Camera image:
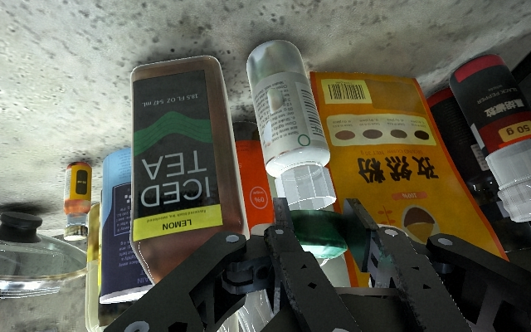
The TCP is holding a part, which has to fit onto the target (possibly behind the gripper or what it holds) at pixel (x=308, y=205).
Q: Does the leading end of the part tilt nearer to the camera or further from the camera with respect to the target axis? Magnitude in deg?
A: Nearer, 0.5°
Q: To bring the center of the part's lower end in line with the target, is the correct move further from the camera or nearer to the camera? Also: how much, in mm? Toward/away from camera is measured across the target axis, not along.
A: Can't tell exactly from this view: somewhere between 9 mm nearer and 2 mm further. A closer look or another angle would help.
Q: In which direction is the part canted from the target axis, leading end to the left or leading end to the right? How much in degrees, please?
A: Right, 12.9°
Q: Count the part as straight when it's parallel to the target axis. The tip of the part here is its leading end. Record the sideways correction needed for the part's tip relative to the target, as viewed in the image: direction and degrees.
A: Left, 12.9°
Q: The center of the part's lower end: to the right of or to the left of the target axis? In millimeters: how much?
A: 0 mm
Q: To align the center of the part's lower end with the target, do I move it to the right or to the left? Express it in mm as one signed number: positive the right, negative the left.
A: 0
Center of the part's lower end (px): [310, 215]
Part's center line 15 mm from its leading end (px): [310, 241]
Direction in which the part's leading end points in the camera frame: [0.04, -0.94, 0.33]
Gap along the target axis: 6 mm
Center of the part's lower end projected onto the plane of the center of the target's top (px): [308, 206]
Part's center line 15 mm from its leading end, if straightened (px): [316, 241]
